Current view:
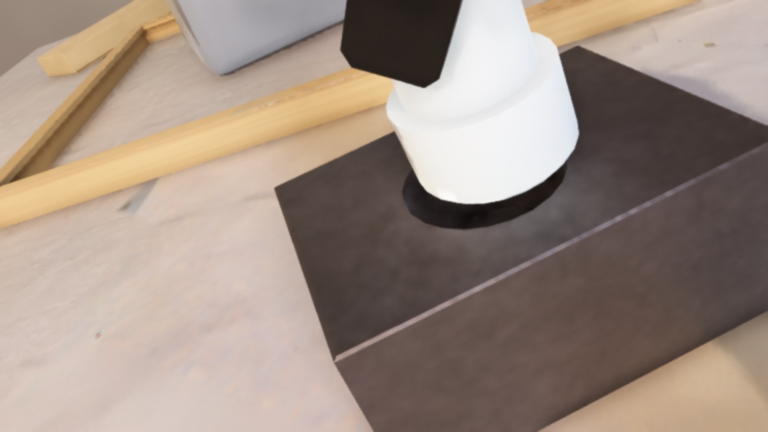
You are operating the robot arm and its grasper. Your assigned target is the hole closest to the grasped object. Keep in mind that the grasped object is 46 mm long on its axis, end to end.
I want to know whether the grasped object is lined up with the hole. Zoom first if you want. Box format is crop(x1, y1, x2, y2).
crop(300, 0, 680, 380)
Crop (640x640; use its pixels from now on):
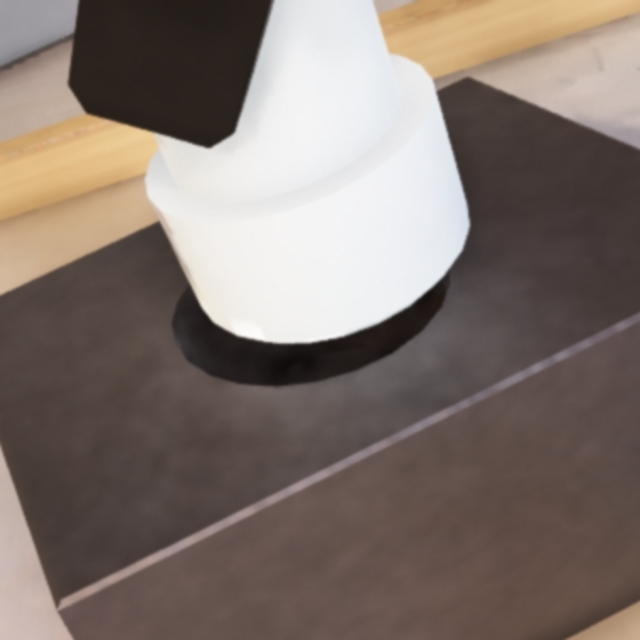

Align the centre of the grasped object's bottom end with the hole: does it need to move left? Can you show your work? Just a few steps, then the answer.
Bottom at (330, 259), hole at (304, 293)
Gap along the axis ≈ 4.8 mm
Pushed straight in, it lands at (338, 288)
Its miss has a component of 33.8 px right
Scale that way ≈ 7.33 px/mm
Offset = 33.8 / 7.33 = 4.6 mm
Final answer: yes

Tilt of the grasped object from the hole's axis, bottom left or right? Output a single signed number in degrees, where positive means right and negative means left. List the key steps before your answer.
Bottom at (330, 259)
20 mm back along its center line: (284, 133)
If it were straight, that would be at (296, 126)
The difference has a component of 13.6 px left
At about 8.21 px/mm, that's 13.6 / 8.21 = 1.7 mm
Its top leans asin(1.7 / 20) = 5° that way, so its bottom points right
Final answer: 5

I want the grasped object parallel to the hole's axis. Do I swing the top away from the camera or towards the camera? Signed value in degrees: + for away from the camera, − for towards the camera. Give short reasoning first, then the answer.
If it were straight, the grasped object would be seen about 58° from end-on
It's seen about 56° from end-on
Its top leans 58 - 56 = 2° towards the camera, so its bottom points away from the camera
Final answer: 2
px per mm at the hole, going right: 7.3
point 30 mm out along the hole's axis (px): (249, 97)
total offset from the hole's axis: 4.7 mm
